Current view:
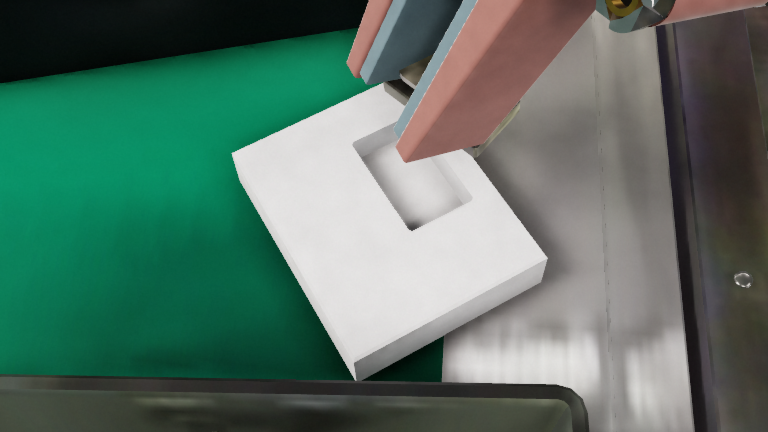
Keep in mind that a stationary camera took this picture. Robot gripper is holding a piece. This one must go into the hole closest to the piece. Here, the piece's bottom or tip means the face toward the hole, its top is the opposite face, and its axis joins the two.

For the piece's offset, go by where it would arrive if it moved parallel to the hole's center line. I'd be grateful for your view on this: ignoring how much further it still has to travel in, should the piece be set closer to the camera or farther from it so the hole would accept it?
closer
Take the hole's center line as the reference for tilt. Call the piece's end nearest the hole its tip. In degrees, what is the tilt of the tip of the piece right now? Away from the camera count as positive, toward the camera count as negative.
+9°
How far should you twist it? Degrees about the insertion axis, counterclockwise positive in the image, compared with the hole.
-18
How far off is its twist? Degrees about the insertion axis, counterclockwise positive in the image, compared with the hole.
+18
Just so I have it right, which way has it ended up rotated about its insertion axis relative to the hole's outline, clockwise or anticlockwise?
Anticlockwise
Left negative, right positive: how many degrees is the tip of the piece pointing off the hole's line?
3°
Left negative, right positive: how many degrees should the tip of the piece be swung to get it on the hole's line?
-3°
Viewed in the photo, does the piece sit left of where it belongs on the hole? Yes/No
No
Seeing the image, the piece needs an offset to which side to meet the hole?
The left
